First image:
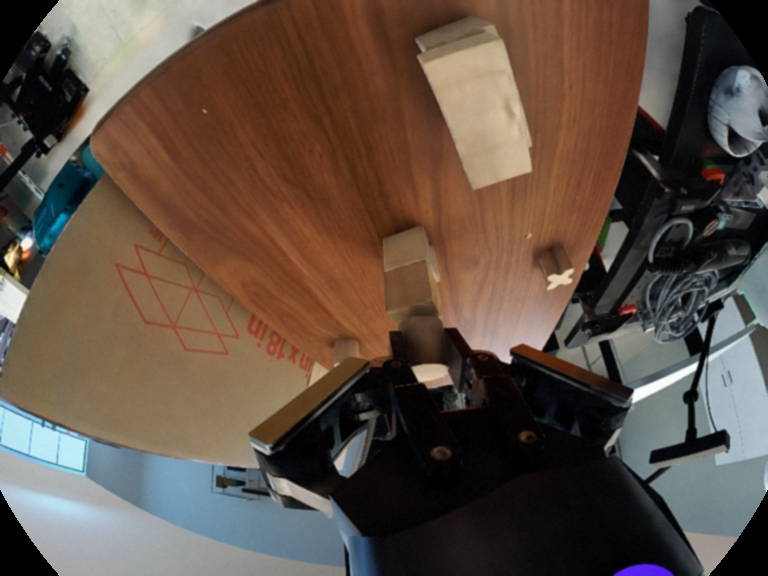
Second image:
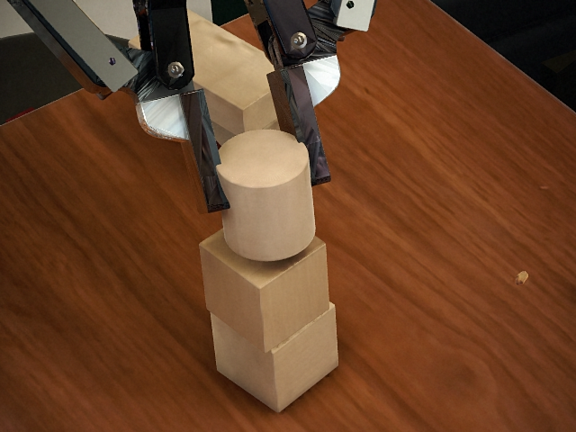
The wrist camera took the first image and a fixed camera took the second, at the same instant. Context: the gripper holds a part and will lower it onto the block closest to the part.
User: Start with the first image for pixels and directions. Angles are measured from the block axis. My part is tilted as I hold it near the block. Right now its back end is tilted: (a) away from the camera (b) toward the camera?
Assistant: b
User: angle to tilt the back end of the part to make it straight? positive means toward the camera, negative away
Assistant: -3°
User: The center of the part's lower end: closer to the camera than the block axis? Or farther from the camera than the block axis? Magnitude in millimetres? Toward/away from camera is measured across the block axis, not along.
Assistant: 2.5 mm farther
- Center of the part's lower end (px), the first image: (420, 327)
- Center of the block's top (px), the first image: (415, 317)
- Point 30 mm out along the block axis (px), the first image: (421, 363)
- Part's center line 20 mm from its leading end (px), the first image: (423, 357)
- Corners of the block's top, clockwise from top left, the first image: (384, 312), (432, 300), (444, 321), (401, 331)
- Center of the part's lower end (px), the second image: (269, 232)
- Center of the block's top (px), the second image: (262, 242)
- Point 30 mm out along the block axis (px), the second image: (256, 170)
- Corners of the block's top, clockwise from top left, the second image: (197, 242), (265, 198), (327, 242), (259, 288)
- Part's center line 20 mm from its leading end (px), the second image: (264, 182)
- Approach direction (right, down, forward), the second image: [0.05, 0.74, 0.67]
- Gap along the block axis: 5.6 mm
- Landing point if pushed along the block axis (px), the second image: (271, 245)
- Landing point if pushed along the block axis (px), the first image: (419, 318)
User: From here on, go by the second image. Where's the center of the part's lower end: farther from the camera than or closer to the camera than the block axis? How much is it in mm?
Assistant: 1.6 mm closer
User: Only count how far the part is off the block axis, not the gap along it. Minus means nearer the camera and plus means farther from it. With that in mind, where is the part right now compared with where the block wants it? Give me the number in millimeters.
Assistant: -1.6 mm
